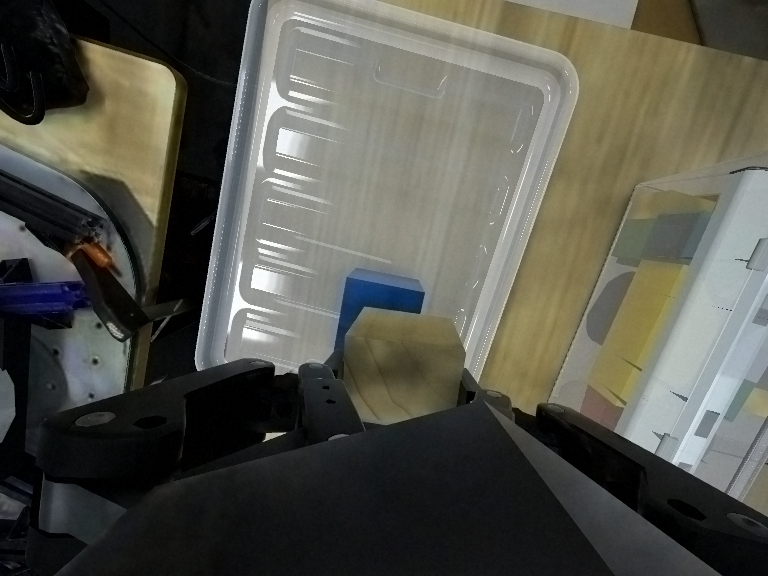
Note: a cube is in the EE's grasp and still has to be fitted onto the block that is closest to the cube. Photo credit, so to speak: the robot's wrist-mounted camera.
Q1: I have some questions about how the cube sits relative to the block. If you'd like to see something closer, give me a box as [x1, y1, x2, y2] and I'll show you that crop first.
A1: [270, 270, 520, 520]
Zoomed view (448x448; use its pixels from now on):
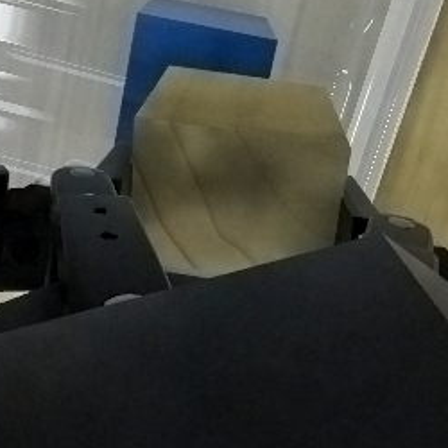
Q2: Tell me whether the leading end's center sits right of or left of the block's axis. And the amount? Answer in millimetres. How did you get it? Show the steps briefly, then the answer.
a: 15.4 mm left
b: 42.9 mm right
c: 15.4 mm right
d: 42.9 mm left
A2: Leading end at (236, 152), block at (194, 94)
Gap along the axis ≈ 26.3 mm
Pushed straight on, it lands at (234, 124)
Its miss has a component of 41.7 px right
Scale that way ≈ 2.7 px/mm
Offset = 41.7 / 2.7 = 15.4 mm
Answer: c
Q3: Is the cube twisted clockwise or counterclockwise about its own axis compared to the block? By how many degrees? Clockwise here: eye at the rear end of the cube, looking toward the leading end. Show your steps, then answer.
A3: Across its leading end, its midline runs from (160, 140) to (314, 163)
Matched to the block, that would run from (161, 135) to (313, 169)
So it's rolled about 4° counterclockwise
Answer: 4° counterclockwise
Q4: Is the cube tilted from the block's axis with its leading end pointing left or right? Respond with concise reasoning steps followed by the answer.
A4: Leading end at (236, 152)
50 mm back along its center line: (227, 233)
If it were straight, that would be at (242, 235)
The difference has a component of 14.5 px left
At about 4.19 px/mm, that's 14.5 / 4.19 = 3.5 mm
Its rear end leans asin(3.5 / 50) = 4° that way, so its leading end points right
Answer: Right
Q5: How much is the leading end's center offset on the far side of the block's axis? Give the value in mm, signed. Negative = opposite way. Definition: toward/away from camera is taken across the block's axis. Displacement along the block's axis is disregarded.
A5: +10.9
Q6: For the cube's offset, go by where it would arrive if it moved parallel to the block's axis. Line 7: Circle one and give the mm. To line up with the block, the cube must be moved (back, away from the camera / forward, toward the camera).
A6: Forward, toward the camera, 10.9 mm
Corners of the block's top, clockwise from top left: (136, 11), (279, 39), (249, 173), (112, 146)
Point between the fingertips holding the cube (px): (229, 191)
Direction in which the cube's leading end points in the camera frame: [0.10, -0.18, 0.98]
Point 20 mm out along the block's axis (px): (191, 112)
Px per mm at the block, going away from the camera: 2.6
